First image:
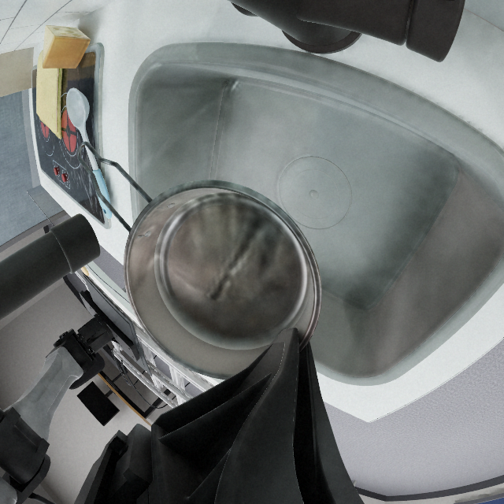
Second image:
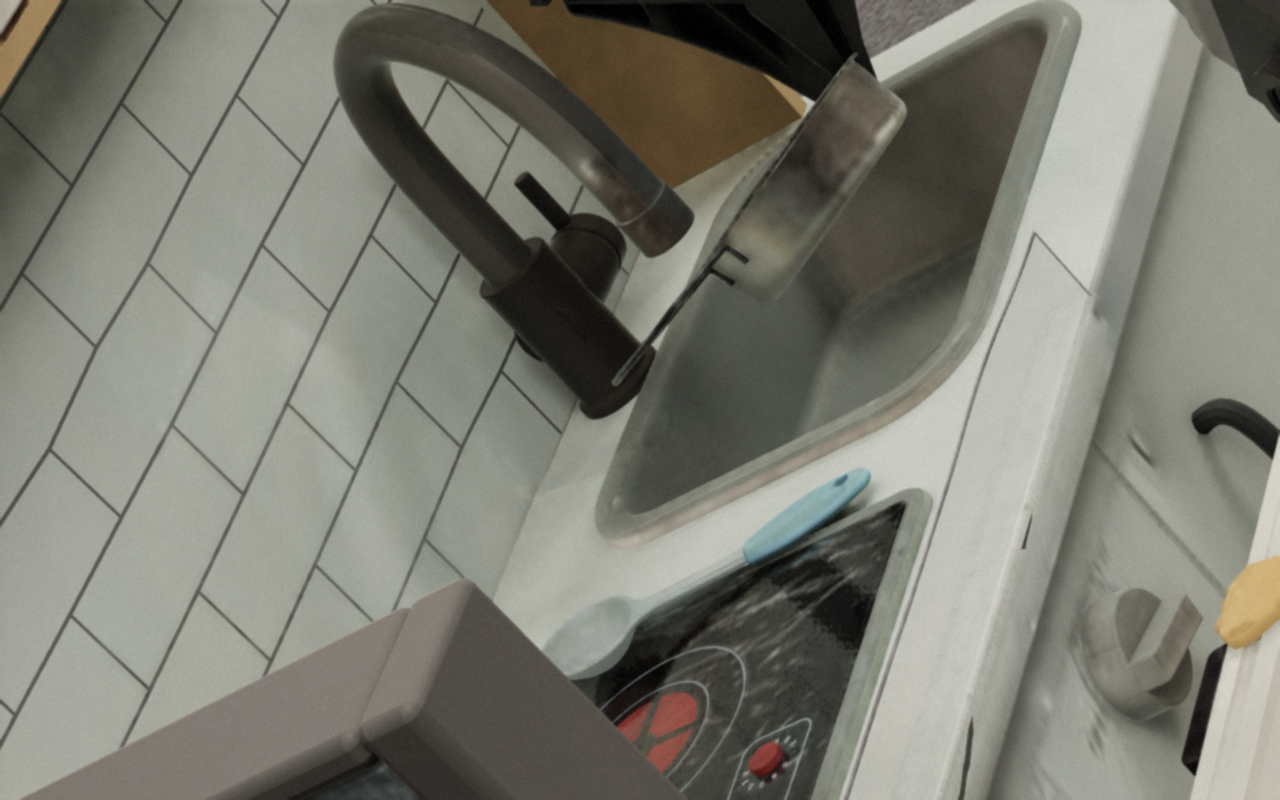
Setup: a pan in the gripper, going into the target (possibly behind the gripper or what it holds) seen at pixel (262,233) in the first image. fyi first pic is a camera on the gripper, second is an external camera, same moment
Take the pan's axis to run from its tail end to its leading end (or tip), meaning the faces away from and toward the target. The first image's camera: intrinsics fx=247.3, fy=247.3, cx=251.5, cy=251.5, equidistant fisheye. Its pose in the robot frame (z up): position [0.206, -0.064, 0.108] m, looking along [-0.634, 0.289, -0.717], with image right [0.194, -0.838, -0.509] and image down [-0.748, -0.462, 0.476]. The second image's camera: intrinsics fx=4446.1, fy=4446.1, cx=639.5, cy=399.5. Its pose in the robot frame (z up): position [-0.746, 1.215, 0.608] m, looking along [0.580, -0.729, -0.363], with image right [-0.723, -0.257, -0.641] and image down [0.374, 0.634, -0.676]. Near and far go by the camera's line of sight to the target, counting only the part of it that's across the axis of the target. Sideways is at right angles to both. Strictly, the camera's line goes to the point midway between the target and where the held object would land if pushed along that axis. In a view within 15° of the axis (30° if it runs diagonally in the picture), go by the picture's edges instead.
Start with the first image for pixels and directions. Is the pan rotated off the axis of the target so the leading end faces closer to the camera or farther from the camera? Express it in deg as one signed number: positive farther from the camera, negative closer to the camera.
25

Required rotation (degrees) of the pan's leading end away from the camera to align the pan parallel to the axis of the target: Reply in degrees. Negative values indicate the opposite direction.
-25

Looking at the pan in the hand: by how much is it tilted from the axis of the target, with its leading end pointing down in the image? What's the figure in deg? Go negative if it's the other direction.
0

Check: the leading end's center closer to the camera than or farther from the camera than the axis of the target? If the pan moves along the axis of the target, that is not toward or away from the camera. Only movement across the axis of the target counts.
farther

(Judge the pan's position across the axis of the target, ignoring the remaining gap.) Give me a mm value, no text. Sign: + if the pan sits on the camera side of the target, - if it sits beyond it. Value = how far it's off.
-22
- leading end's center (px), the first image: [228, 274]
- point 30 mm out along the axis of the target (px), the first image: [230, 262]
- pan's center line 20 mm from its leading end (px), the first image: [214, 287]
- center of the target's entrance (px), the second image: [833, 258]
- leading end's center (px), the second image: [841, 209]
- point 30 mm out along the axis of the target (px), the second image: [781, 201]
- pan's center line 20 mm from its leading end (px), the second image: [796, 177]
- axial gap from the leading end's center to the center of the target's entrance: 19 mm
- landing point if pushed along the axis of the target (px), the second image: [873, 245]
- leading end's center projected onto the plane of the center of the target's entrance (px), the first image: [246, 258]
